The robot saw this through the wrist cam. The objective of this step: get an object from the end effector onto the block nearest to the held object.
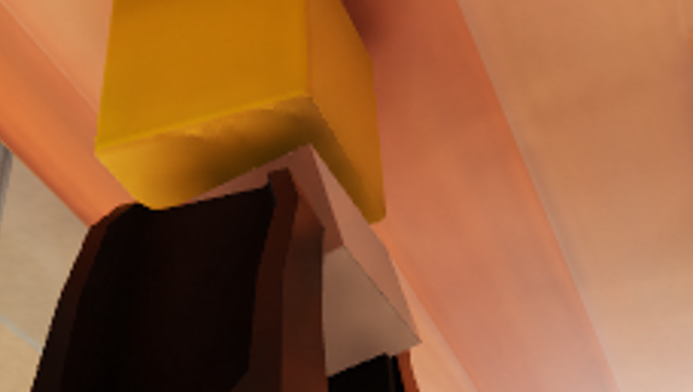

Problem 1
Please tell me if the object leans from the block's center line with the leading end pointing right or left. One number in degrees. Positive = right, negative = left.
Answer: -13
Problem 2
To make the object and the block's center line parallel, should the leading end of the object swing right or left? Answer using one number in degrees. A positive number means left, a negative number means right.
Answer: -13
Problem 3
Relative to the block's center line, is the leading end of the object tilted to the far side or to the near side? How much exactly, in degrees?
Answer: 2° to the far side
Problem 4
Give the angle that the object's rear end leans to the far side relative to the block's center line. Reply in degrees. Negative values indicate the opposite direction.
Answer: -2
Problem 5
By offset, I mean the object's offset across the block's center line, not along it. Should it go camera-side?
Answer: Yes.
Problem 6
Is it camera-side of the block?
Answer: No.
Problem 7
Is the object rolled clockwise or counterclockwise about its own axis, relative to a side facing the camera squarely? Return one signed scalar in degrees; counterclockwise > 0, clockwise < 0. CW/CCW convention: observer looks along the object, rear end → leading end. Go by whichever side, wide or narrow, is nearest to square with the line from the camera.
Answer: 16
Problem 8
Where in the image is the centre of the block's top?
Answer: (244, 190)
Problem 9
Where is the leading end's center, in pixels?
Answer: (248, 246)
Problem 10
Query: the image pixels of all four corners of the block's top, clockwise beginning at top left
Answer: (87, 154), (310, 94), (390, 224), (192, 268)
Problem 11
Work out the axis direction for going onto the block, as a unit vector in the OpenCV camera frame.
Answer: [0.01, -0.76, 0.65]
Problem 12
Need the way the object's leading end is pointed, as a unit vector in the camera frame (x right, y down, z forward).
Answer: [-0.22, -0.72, 0.66]
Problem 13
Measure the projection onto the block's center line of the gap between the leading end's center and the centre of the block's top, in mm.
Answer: 6.6
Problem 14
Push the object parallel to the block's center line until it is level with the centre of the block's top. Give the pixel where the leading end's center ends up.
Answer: (249, 203)
